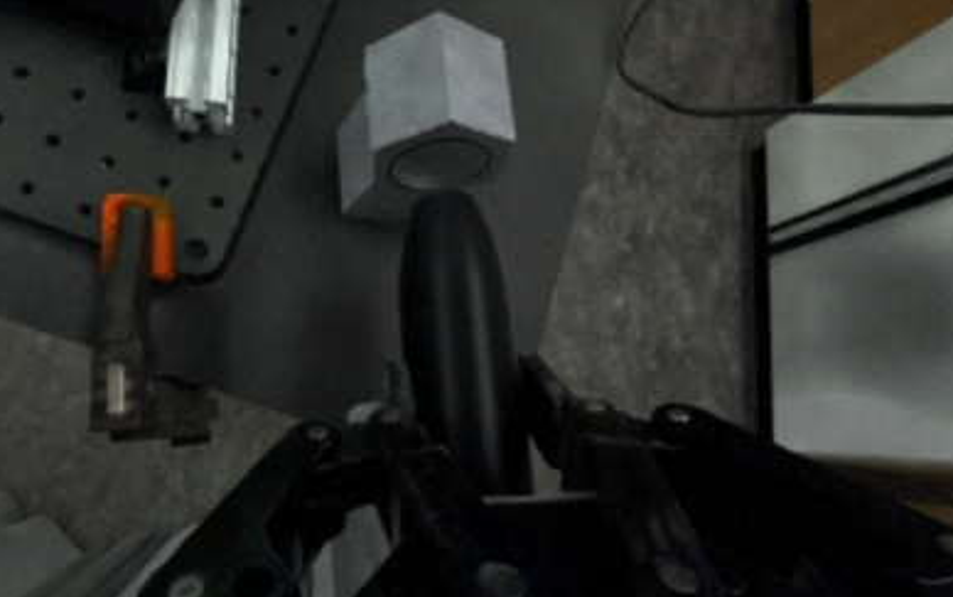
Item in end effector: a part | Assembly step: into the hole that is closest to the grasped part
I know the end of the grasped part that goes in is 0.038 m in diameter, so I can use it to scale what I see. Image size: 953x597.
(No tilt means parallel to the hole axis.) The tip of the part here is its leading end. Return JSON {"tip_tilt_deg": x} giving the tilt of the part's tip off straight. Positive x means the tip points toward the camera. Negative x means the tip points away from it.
{"tip_tilt_deg": -5.8}

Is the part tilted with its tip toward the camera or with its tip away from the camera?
It's tilted 5.8° with its tip away from the camera.

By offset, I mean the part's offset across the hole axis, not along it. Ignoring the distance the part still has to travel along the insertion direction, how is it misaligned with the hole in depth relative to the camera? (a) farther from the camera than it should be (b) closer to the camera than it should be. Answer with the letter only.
b

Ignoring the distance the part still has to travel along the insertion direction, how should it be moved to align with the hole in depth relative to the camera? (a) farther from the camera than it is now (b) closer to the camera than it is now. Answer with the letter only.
a
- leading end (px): [442, 205]
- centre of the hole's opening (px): [439, 167]
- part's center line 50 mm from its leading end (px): [456, 331]
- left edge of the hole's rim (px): [393, 174]
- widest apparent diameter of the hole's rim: 94 px
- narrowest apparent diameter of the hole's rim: 46 px
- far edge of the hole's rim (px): [441, 188]
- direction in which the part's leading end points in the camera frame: [-0.06, -0.96, 0.27]
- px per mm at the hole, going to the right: 2.4
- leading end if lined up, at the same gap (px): [444, 220]
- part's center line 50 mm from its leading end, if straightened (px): [456, 334]
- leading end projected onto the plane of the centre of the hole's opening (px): [436, 148]
